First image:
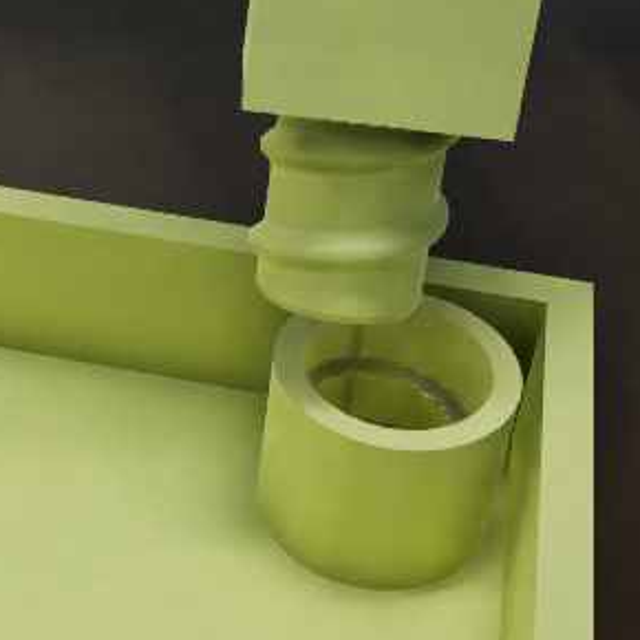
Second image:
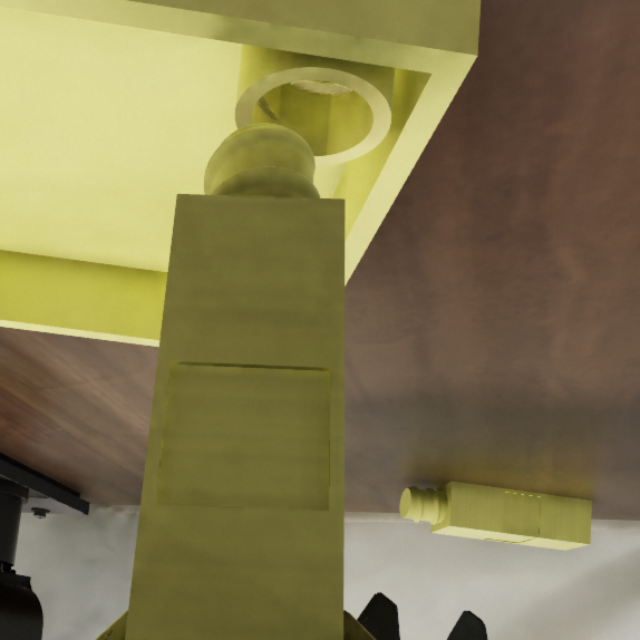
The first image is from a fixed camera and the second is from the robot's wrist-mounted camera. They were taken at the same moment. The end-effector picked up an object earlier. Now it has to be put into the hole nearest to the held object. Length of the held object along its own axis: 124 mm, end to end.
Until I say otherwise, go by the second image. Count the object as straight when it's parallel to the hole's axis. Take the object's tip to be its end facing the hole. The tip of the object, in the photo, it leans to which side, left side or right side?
left
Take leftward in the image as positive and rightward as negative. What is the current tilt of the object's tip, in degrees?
2.0°
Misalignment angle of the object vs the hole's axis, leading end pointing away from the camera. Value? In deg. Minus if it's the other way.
17.1
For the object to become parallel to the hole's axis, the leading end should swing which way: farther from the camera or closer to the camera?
Closer
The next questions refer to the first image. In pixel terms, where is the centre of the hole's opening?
(397, 364)
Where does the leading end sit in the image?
(337, 294)
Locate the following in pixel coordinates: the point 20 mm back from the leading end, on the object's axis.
(362, 138)
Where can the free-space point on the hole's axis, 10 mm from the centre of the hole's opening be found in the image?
(409, 303)
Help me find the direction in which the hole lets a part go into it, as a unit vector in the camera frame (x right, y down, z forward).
[-0.06, 0.76, 0.64]
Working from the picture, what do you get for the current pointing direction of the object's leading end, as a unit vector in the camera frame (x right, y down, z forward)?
[-0.11, 0.92, 0.39]
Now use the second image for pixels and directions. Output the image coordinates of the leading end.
(264, 163)
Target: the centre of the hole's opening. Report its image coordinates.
(312, 120)
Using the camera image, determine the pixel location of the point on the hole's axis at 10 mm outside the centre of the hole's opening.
(308, 165)
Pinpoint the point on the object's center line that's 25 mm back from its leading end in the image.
(259, 256)
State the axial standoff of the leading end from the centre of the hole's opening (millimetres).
10.3
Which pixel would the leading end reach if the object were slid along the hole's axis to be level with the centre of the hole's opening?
(268, 117)
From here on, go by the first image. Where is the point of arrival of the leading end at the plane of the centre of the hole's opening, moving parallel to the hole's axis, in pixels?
(328, 357)
